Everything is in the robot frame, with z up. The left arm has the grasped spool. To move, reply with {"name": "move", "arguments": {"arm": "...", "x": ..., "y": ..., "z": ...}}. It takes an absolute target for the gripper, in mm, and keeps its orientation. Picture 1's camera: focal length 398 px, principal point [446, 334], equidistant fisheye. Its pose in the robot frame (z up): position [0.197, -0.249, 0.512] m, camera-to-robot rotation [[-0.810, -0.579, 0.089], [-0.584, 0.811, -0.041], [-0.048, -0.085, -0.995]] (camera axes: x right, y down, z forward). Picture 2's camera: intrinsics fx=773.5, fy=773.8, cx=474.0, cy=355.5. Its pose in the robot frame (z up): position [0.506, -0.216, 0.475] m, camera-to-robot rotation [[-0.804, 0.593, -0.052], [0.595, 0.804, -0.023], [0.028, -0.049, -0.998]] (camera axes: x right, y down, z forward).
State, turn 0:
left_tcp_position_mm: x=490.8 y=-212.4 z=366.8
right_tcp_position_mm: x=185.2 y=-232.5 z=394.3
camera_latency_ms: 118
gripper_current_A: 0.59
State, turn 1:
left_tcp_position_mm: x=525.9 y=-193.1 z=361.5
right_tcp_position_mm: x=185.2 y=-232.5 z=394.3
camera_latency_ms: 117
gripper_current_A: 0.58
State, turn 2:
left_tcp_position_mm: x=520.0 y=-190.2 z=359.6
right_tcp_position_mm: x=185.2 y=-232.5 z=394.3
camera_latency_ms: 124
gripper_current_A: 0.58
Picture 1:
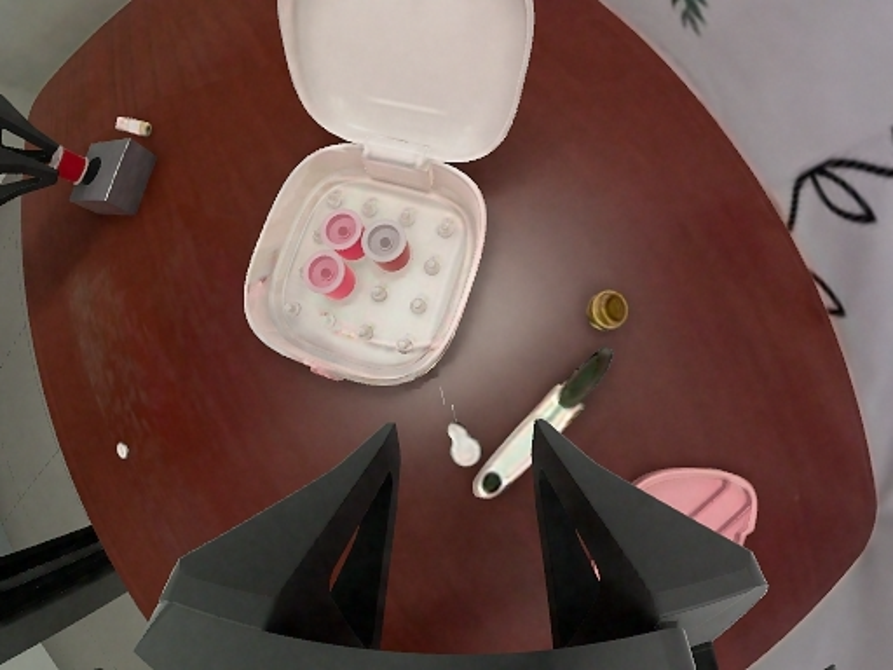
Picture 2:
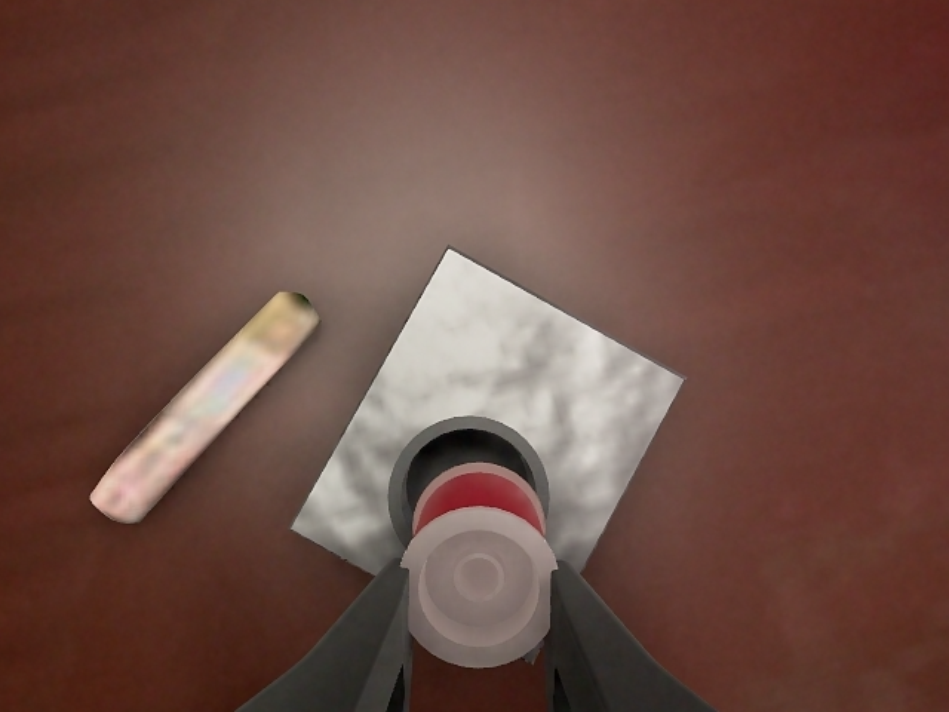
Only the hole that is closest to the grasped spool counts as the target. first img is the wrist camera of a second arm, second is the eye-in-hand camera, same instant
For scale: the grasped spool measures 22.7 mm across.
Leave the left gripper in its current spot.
{"name": "move", "arguments": {"arm": "left", "x": 520.0, "y": -190.2, "z": 359.6}}

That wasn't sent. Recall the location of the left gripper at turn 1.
x=525.9 y=-193.1 z=361.5
